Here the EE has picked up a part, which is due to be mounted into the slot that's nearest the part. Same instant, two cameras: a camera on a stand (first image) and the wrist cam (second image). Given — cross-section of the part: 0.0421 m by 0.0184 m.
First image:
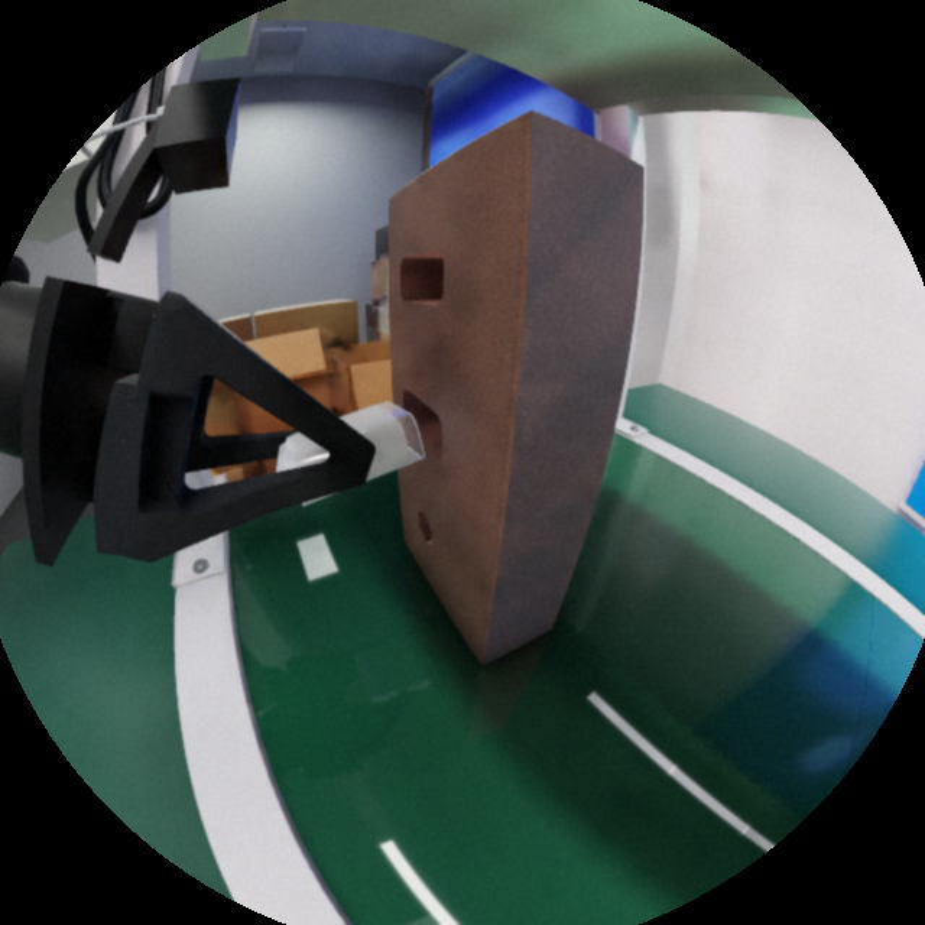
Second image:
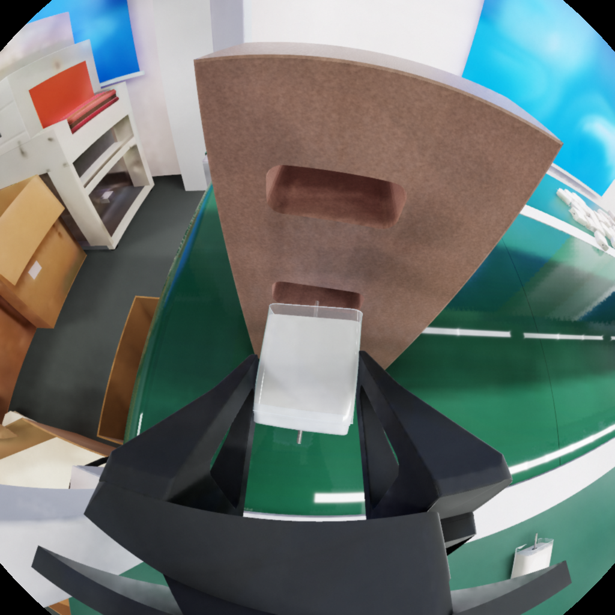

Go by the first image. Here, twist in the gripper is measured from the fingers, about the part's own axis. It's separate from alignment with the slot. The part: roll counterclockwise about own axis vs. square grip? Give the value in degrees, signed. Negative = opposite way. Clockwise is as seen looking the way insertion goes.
7
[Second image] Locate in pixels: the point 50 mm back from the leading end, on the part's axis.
(303, 411)
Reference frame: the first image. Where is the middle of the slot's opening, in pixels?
(420, 421)
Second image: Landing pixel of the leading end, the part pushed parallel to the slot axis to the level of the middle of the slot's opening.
(317, 298)
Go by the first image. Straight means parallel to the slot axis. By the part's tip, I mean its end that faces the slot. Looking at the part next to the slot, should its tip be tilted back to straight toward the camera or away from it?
Its tip should be tilted back away from the camera.
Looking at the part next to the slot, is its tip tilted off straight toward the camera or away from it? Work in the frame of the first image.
Its tip is tilted off toward the camera.
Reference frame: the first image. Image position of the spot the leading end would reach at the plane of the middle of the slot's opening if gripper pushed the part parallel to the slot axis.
(420, 421)
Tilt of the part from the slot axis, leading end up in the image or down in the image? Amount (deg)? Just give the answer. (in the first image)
Up, 8 deg
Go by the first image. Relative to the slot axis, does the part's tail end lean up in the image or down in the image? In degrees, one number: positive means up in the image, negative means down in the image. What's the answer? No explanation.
-8
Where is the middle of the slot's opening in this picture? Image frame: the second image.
(317, 298)
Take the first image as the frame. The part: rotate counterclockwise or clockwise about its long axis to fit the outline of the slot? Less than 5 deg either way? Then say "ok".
Clockwise
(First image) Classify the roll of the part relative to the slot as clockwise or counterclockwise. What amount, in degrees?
Counterclockwise, 10 deg
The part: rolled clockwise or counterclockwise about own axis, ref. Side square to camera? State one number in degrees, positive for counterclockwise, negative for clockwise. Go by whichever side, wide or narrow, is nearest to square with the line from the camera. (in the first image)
-17
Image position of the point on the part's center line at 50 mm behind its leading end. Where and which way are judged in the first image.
(301, 465)
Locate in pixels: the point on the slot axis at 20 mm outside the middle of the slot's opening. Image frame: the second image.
(312, 337)
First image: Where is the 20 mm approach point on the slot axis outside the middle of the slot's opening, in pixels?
(373, 430)
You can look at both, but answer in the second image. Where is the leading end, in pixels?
(317, 301)
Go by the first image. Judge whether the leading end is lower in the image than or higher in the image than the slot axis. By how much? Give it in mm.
Lower, 0.1 mm
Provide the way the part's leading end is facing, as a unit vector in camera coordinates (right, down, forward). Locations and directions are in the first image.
[0.87, -0.35, 0.34]
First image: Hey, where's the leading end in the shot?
(417, 422)
